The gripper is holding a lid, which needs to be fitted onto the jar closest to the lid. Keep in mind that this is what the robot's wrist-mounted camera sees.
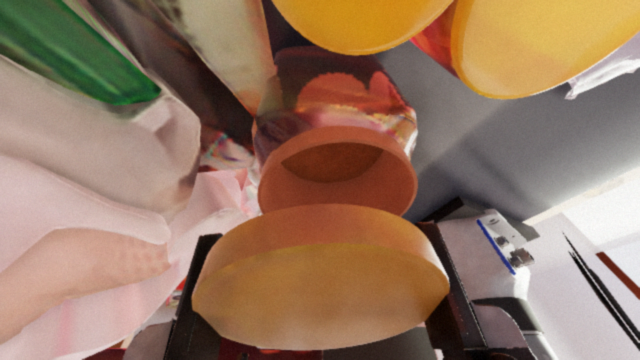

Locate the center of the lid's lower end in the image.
(321, 280)

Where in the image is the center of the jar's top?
(337, 203)

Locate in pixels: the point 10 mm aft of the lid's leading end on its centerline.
(323, 311)

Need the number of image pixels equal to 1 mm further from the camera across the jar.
1.3

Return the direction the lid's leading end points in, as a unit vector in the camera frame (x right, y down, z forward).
[-0.05, -0.63, 0.78]

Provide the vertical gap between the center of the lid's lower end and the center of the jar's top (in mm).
34.6 mm

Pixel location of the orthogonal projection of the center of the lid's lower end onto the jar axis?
(346, 279)

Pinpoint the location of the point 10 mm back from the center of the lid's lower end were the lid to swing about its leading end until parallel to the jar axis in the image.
(322, 312)

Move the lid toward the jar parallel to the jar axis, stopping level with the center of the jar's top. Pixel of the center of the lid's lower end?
(318, 204)

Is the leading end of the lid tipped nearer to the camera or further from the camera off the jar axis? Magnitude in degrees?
further, 7°

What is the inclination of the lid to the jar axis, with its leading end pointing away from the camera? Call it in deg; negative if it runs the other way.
+7

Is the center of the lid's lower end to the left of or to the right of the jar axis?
left

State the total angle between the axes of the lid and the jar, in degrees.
7°
